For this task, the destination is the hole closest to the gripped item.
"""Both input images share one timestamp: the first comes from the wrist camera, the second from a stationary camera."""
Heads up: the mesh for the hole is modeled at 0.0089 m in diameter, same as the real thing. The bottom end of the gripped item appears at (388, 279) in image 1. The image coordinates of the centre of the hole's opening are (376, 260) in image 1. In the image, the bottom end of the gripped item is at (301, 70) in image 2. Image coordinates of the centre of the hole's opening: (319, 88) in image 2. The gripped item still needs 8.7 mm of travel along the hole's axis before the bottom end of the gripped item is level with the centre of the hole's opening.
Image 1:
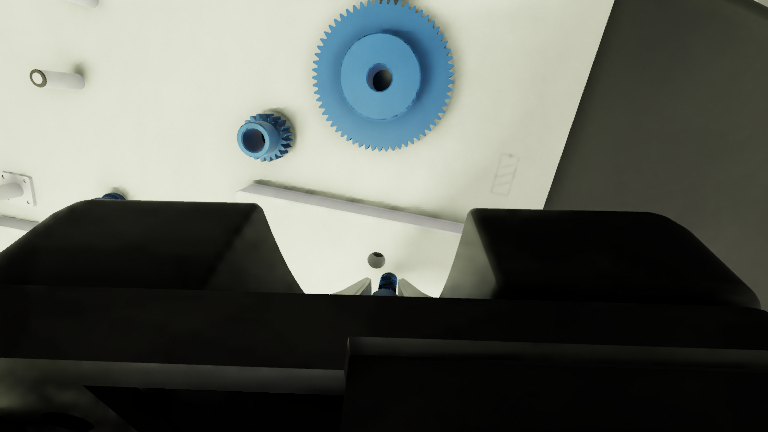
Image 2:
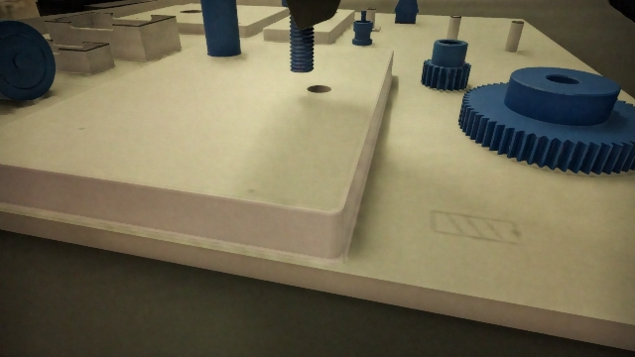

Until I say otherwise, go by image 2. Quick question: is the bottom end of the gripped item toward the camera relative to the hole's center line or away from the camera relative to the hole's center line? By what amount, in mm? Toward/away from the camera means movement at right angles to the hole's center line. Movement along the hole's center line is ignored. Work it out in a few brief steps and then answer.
Image 2: leading end at (301, 70), hole at (319, 88)
Image 1: leading end at (388, 279), hole at (376, 260)
Let g be the gap along the axis, d the offset away from image 2's camera, and s the offset to the right in image 2
s ≈ -6.2 mm
In image 2 it looks 6.3 mm out along the axis: 0.95 g + 0.31 d + 0.01 s = 6.3
In image 1 it looks 8.0 mm across the axis (right is positive): -0.96 d - 0.29 s = 8.0
Solving: g = 8.8 mm, d = -6.5 mm
Final answer: toward, 6.5 mm
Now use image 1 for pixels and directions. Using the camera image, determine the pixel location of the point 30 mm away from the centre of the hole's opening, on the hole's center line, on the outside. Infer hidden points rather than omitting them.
(369, 291)
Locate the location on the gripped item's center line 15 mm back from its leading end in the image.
(386, 295)
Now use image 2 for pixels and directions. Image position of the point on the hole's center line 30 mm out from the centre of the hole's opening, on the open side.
(320, 0)
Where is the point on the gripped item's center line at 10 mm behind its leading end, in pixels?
(301, 39)
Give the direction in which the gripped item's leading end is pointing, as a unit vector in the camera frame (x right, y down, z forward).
[-0.02, 0.86, 0.50]
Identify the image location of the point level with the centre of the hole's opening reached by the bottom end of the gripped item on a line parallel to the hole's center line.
(302, 94)
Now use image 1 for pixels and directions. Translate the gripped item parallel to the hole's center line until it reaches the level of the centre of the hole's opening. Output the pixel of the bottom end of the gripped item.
(390, 271)
